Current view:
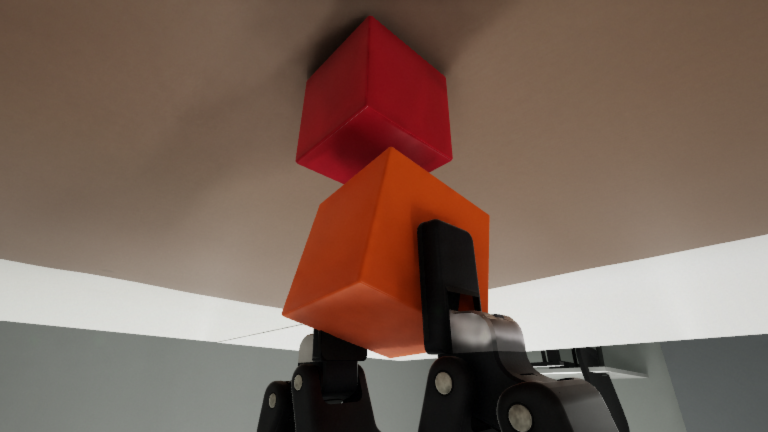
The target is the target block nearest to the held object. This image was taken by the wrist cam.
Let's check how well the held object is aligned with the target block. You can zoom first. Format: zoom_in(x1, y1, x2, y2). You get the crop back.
zoom_in(220, 2, 650, 432)
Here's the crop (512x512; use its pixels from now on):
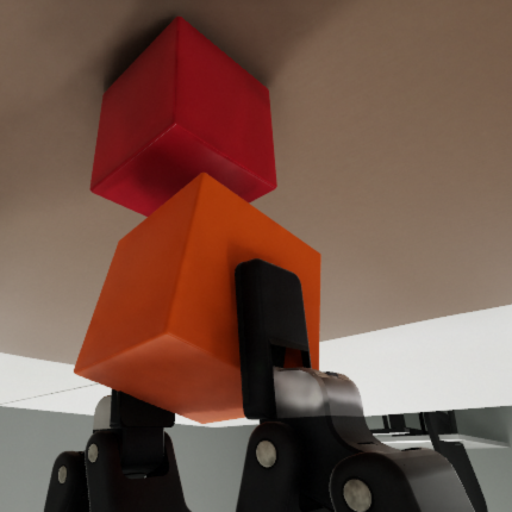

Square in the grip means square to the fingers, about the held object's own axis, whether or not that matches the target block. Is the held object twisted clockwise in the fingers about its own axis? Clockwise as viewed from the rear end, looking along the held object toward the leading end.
no

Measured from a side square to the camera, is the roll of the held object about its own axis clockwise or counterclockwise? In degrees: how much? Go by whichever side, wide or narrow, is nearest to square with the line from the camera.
clockwise, 33°

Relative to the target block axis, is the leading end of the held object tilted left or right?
right

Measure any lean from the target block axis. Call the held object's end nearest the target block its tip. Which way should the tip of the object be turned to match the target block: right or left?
Left

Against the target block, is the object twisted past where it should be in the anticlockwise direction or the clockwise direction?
anticlockwise

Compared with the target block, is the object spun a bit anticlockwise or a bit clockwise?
anticlockwise

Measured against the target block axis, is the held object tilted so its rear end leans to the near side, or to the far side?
near side

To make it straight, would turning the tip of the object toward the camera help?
Yes

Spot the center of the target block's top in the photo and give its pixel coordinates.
[182, 191]

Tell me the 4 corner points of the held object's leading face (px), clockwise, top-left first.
[118, 240], [203, 169], [322, 253], [223, 299]

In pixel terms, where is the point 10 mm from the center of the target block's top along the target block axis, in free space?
[181, 215]

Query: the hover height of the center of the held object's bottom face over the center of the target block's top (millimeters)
22 mm

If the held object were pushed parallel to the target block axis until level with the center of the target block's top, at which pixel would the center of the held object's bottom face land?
[214, 192]
